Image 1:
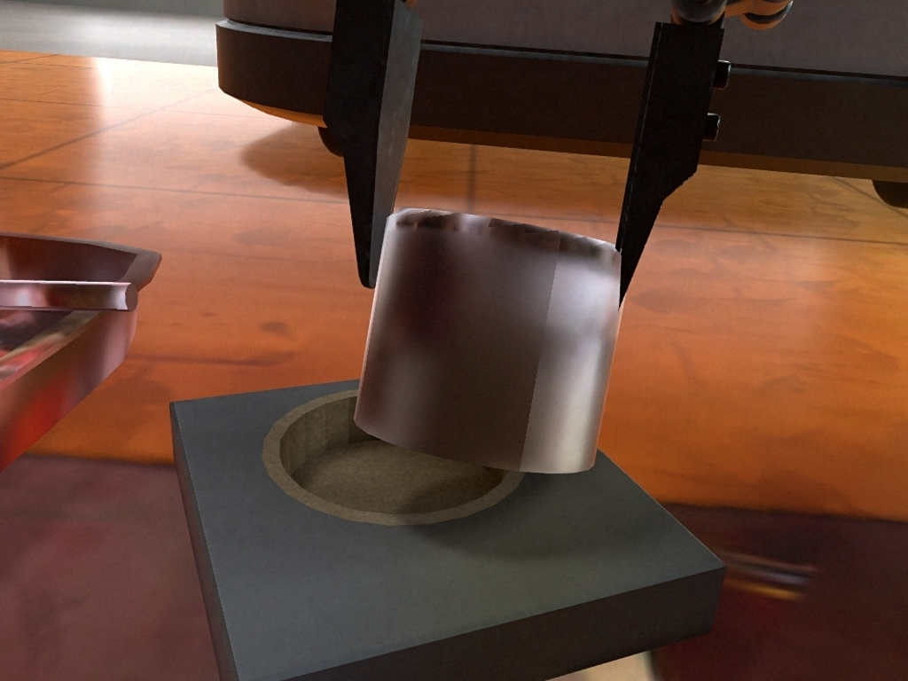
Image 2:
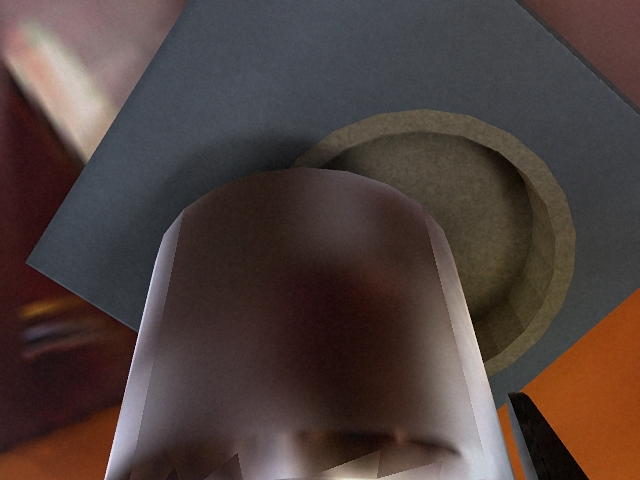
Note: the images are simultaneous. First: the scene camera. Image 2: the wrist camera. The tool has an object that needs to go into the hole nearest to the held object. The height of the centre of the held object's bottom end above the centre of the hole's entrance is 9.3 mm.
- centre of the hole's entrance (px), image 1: [396, 446]
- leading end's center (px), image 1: [473, 438]
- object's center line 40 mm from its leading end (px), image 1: [506, 258]
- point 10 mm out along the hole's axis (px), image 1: [398, 408]
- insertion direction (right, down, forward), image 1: [-0.06, 0.92, 0.39]
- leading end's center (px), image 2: [305, 285]
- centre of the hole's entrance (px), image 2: [412, 268]
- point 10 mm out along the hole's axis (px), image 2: [418, 293]
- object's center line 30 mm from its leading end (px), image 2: [308, 442]
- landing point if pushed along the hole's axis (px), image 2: [308, 263]
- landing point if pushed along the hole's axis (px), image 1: [470, 474]
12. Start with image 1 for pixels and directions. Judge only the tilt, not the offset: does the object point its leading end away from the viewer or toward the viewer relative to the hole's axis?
toward
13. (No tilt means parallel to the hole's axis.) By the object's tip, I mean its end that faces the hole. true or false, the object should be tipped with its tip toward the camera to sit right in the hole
false
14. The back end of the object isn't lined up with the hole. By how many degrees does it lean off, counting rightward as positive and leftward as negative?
+6°
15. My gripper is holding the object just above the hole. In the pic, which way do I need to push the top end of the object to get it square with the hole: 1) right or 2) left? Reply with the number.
2
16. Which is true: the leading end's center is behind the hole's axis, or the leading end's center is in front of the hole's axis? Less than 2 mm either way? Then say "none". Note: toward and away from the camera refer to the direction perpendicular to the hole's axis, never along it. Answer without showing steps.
in front
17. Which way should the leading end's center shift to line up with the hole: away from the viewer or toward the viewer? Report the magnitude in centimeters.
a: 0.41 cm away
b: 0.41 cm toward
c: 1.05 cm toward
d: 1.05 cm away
d
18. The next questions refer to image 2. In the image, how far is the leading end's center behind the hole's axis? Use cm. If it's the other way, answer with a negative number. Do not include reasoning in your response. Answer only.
-0.27
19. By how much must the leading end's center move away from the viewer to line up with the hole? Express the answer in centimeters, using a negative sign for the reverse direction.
0.27
